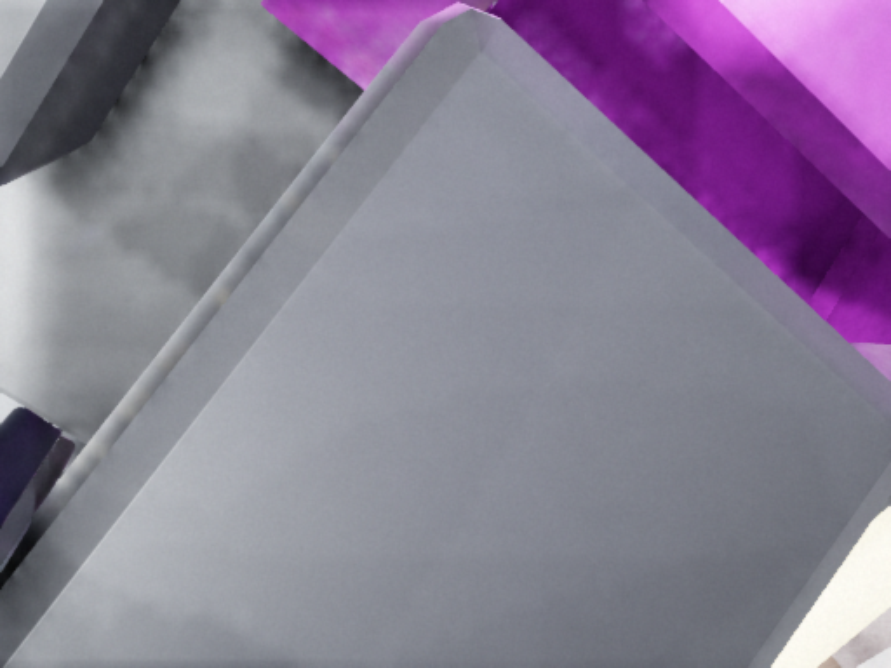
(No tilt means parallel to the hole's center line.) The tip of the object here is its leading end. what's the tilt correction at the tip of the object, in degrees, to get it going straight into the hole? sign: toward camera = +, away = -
-4°
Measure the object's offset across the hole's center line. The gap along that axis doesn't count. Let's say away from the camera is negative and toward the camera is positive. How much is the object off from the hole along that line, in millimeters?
+7.9 mm
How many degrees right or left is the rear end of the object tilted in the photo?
3° left.
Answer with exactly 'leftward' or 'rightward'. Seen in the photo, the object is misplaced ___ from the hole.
leftward
